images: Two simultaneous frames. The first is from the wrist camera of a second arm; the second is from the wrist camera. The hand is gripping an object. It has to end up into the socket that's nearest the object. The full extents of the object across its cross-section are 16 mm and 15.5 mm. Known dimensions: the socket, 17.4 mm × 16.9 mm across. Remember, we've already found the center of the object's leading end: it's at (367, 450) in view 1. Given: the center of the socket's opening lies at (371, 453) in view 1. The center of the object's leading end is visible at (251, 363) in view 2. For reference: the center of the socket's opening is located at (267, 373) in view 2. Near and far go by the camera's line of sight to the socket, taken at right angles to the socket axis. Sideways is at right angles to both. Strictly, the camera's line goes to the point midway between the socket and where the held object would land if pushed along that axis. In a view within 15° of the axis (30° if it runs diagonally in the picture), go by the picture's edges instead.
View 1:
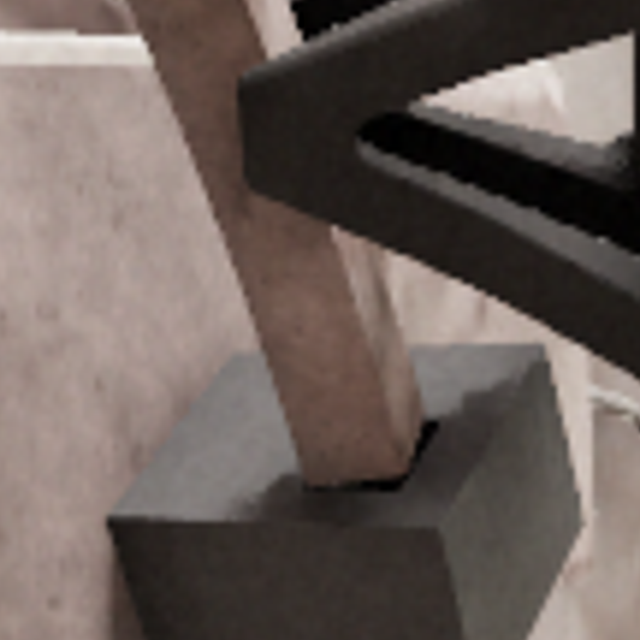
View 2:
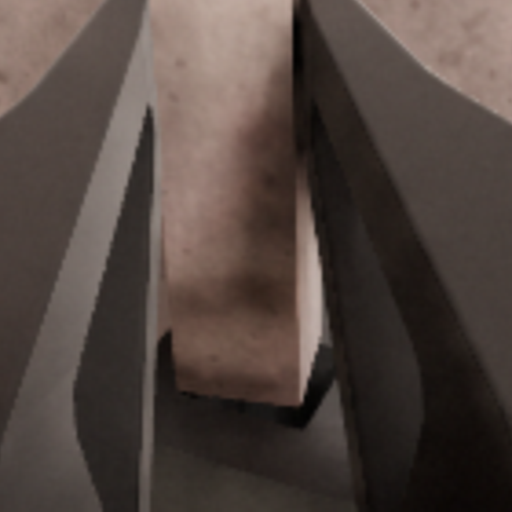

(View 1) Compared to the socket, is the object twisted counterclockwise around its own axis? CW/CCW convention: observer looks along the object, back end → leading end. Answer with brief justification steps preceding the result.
Across its leading end, its midline runs from (318, 456) to (417, 443)
Matched to the socket, that would run from (322, 449) to (414, 450)
So it's rolled about 12° counterclockwise
Answer: yes

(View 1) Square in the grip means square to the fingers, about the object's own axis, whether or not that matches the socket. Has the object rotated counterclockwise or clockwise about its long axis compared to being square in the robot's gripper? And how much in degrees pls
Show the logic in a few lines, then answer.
Across its leading end, its midline runs from (318, 456) to (417, 443)
Square in the fingers, that would run from (317, 465) to (418, 434)
So it's rolled about 15° clockwise
Answer: 15° clockwise

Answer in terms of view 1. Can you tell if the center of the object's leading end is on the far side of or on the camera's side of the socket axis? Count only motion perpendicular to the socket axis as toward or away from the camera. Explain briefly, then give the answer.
View 1: leading end at (367, 450), socket at (371, 453)
View 2: leading end at (251, 363), socket at (267, 373)
Let g be the gap along the axis, d the offset away from view 1's camera, and s the offset to the right in view 1
s ≈ -0.4 mm
In view 1 it looks 0.6 mm out along the axis: 0.87 g + 0.49 d = 0.6
In view 2 it looks -2.1 mm across the axis (right is positive): 0.99 d + 0.14 s = -2.1
Solving: g = 1.9 mm, d = -2.1 mm
Answer: camera's side
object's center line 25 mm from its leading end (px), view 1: (317, 290)
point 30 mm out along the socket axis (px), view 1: (312, 259)
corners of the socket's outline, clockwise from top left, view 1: (345, 418), (443, 417), (400, 491), (298, 489)
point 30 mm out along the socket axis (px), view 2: (267, 201)
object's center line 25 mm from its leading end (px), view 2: (244, 220)
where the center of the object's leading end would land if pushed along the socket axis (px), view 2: (251, 372)
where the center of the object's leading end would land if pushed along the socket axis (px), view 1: (371, 462)

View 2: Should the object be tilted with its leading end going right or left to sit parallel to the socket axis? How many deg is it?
1° left

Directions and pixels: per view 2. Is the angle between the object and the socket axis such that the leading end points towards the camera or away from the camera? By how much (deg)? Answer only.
0°
